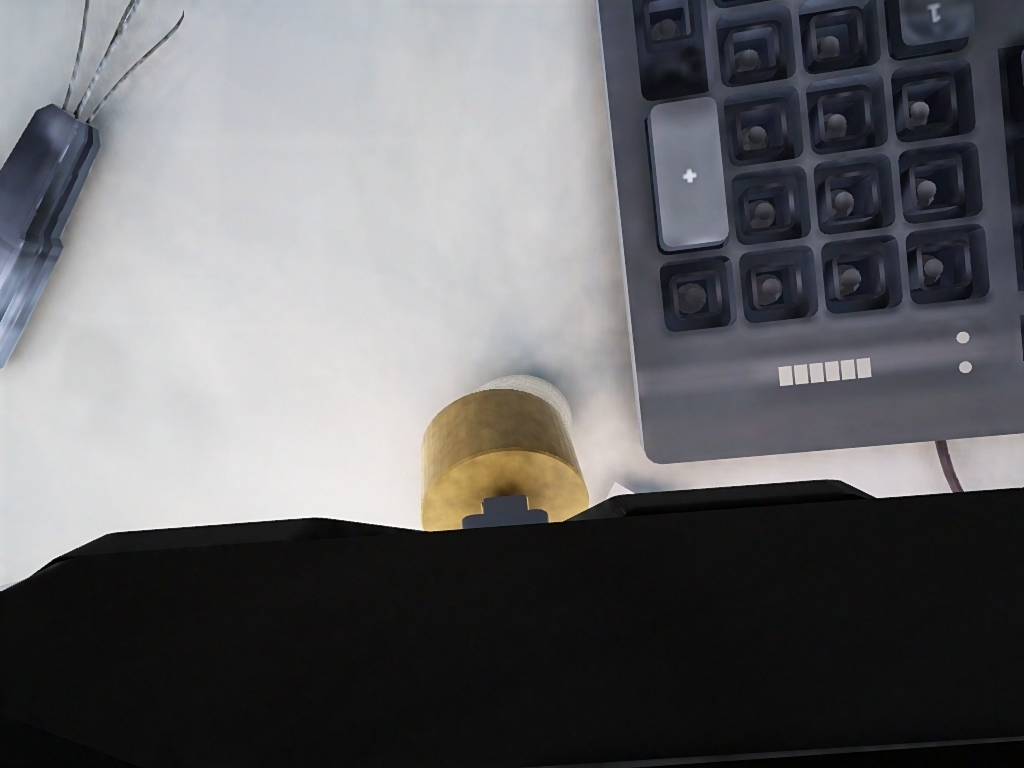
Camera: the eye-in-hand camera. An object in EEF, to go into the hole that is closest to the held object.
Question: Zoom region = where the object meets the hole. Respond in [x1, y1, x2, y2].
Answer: [470, 430, 600, 560]
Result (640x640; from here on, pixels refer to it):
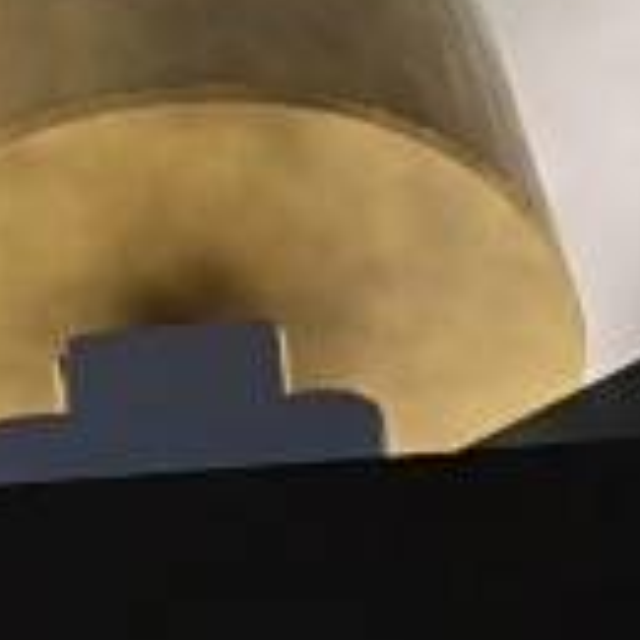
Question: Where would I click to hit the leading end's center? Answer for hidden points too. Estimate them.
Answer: (179, 389)
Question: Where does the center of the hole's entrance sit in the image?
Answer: (178, 420)
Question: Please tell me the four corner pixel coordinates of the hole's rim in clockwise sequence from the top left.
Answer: (50, 356), (283, 319), (301, 481), (78, 517)
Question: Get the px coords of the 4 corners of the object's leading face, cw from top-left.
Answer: (62, 335), (278, 316), (290, 441), (85, 459)
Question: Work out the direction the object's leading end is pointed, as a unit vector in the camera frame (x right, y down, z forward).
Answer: [-0.05, -0.68, 0.73]
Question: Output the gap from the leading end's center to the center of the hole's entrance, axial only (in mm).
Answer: 1.7 mm
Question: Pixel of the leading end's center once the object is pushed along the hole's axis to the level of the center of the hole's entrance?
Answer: (174, 360)
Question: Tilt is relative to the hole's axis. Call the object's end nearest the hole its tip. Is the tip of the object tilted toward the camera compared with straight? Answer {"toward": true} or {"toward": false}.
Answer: {"toward": true}
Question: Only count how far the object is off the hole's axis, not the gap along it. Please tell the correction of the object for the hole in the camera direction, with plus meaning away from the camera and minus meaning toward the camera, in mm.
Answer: +3.5 mm
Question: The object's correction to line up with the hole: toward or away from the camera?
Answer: Away
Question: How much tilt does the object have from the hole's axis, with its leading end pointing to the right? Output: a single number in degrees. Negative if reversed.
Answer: 5
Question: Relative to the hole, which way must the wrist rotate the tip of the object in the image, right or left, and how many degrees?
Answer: Left, 5 degrees
